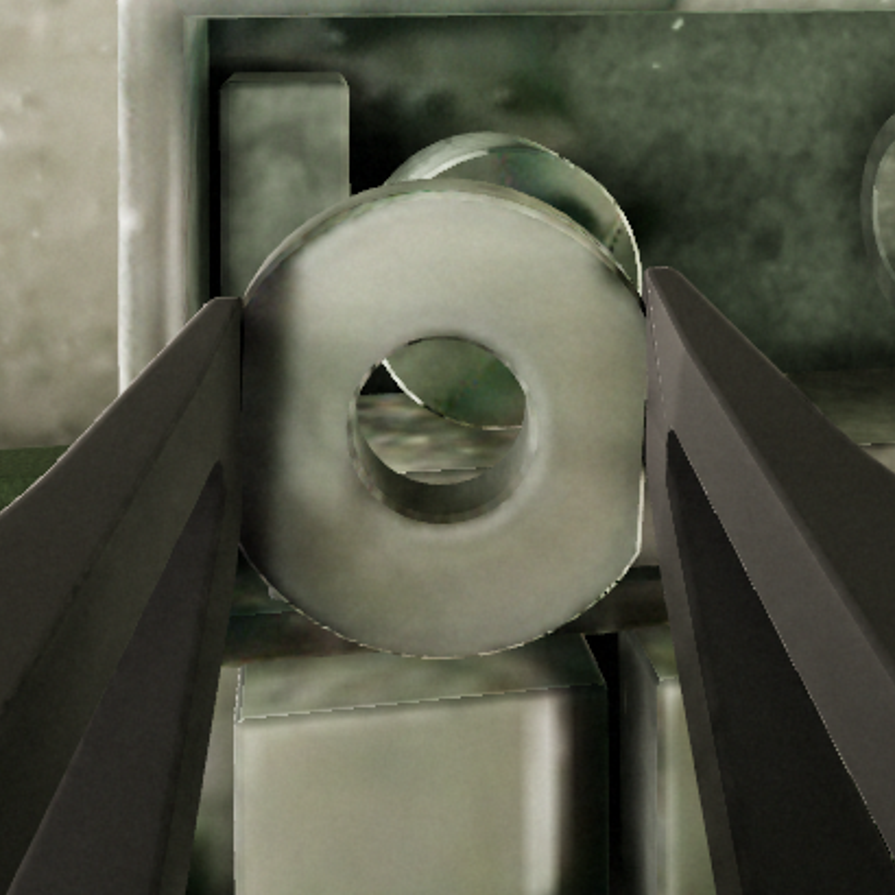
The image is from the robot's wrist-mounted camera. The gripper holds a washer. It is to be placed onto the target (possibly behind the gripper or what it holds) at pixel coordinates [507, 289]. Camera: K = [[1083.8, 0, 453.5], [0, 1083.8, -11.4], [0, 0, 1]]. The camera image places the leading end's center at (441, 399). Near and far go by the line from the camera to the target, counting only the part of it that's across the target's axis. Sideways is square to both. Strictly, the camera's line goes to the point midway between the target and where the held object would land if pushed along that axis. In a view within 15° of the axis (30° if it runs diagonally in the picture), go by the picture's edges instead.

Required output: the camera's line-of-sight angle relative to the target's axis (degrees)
18°

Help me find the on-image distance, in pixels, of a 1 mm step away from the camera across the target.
6.9

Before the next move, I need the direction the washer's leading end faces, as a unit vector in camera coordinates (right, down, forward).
[-0.01, -0.05, 1.00]

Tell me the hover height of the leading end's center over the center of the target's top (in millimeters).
41.7 mm

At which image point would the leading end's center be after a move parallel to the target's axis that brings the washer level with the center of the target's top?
(403, 292)

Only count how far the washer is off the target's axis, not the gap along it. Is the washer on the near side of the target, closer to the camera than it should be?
Yes

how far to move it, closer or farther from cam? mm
farther, 7.2 mm

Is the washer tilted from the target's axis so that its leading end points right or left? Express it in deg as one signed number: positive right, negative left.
+8

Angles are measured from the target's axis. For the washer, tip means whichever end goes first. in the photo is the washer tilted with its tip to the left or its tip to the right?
right

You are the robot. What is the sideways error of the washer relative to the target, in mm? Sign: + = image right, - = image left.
-13.0 mm
